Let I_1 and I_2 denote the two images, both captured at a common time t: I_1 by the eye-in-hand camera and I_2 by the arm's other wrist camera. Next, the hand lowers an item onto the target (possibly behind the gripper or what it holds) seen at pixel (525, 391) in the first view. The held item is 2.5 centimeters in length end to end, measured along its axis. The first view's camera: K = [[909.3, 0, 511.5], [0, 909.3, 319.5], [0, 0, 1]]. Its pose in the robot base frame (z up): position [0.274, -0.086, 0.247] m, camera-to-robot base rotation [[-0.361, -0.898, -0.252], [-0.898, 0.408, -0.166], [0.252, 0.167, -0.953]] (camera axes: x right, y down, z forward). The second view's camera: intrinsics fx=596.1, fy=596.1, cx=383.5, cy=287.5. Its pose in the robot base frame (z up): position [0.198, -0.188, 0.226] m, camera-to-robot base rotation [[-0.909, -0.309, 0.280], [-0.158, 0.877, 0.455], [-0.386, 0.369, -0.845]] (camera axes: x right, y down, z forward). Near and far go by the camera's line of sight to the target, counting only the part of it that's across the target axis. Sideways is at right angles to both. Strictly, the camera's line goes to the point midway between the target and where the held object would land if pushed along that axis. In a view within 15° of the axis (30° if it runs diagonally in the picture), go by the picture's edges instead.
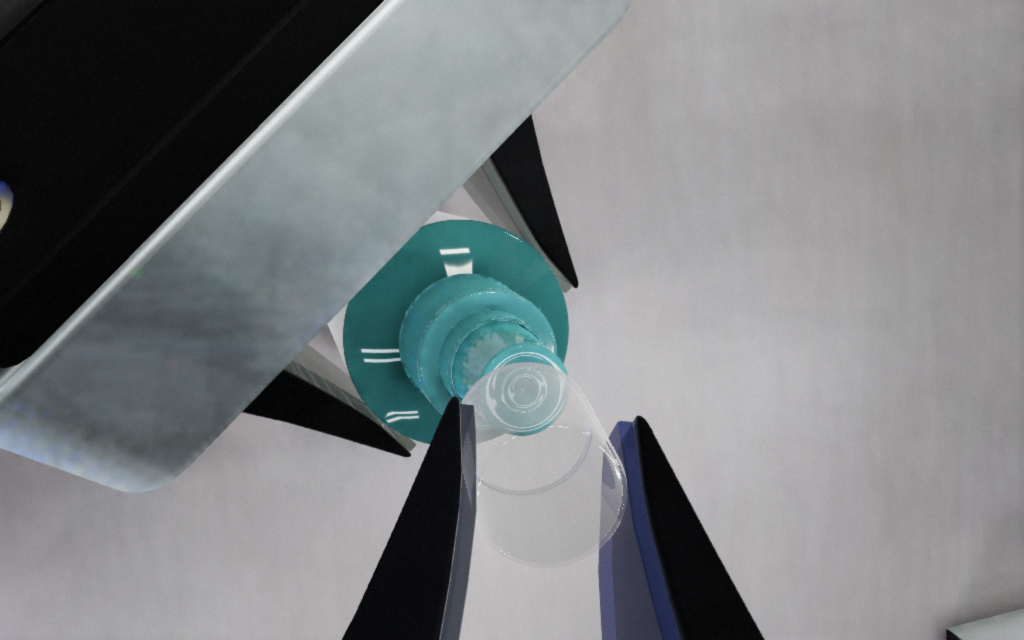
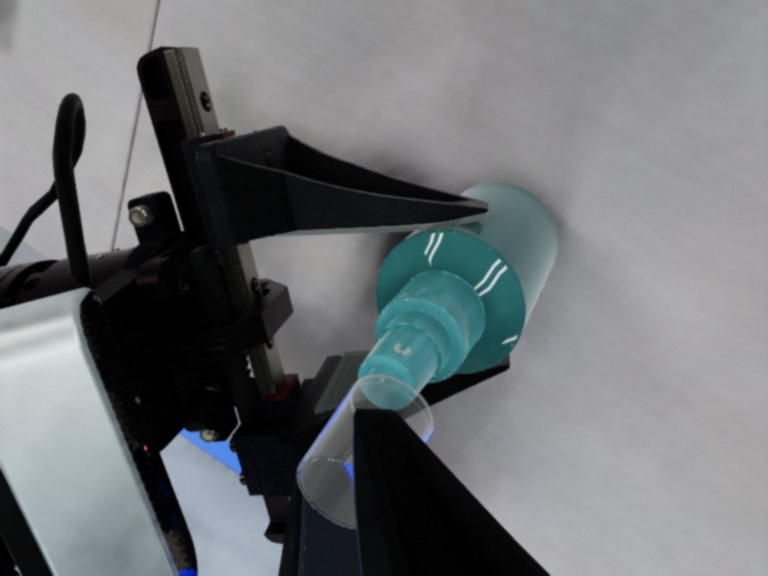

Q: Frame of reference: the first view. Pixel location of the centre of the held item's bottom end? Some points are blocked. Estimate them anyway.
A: (524, 429)
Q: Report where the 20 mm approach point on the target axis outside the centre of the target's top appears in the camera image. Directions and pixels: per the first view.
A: (566, 428)
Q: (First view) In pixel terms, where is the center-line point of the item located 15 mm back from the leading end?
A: (538, 467)
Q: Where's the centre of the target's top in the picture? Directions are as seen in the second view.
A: (385, 384)
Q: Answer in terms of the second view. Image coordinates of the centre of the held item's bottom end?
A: (391, 410)
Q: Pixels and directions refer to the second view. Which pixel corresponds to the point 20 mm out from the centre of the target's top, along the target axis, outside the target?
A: (347, 434)
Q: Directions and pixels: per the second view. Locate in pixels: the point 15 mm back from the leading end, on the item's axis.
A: (361, 458)
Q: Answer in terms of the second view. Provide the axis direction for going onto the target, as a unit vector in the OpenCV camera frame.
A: [0.39, -0.37, 0.85]
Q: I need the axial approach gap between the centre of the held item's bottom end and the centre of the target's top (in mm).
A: 4.4
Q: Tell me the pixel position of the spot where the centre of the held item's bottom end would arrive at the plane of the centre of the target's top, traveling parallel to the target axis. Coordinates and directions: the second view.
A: (398, 400)
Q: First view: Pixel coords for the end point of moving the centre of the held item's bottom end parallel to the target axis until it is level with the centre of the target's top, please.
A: (516, 421)
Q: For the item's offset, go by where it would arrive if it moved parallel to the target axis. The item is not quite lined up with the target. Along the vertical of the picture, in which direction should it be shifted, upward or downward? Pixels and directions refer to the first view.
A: Upward
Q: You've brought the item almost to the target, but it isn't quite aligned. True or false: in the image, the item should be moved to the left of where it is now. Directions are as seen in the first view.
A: False
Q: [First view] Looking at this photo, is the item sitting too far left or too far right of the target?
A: It's sitting too far left.
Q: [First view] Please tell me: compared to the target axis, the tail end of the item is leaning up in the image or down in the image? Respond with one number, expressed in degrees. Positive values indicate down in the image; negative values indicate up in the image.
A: 3
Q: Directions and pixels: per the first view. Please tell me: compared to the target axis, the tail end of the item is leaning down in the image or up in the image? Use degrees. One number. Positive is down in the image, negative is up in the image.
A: 3
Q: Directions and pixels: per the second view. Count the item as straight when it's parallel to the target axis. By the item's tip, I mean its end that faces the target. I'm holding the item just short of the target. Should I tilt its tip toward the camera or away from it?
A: Away from the camera.
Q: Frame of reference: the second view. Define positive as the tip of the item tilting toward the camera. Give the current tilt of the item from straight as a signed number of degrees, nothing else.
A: 8
